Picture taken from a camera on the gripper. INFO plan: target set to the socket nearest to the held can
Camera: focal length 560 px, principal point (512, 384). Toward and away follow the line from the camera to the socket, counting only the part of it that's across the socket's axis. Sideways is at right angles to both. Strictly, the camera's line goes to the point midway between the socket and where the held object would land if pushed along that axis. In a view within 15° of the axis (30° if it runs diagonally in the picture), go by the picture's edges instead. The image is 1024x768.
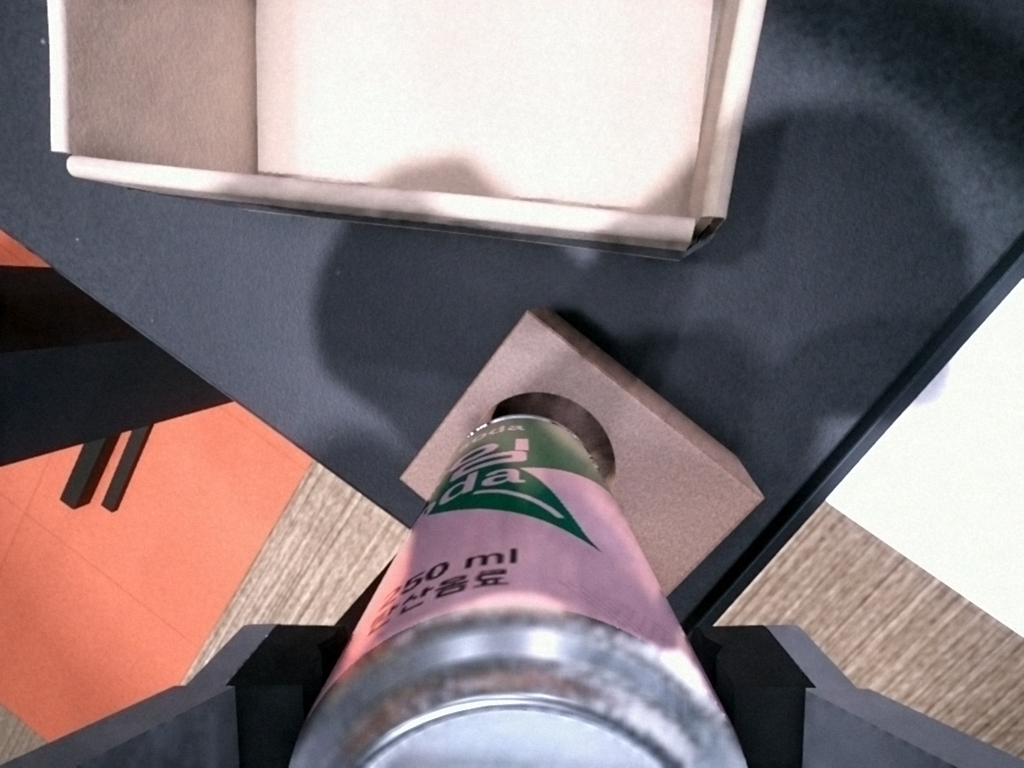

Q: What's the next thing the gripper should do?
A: Swing the held can's back end 7.7° left and 7.3° away from the camera, pivoting on its leading end. Move the held can 1.5 mm right and 5.2 mm towards the camera. Then push it straight in.

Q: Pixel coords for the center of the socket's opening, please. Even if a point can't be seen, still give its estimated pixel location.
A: (538, 466)

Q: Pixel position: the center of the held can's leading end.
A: (521, 490)

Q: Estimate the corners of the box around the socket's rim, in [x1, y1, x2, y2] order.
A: [466, 392, 615, 538]

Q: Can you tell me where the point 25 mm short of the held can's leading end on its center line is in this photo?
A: (521, 515)

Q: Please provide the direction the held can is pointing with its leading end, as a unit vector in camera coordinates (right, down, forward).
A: [0.02, -0.11, 0.99]

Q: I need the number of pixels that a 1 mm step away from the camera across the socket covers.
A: 2.7

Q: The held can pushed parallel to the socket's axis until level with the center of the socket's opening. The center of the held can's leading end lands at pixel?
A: (528, 476)

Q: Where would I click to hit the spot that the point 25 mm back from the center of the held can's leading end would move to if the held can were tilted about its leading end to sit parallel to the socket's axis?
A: (506, 519)
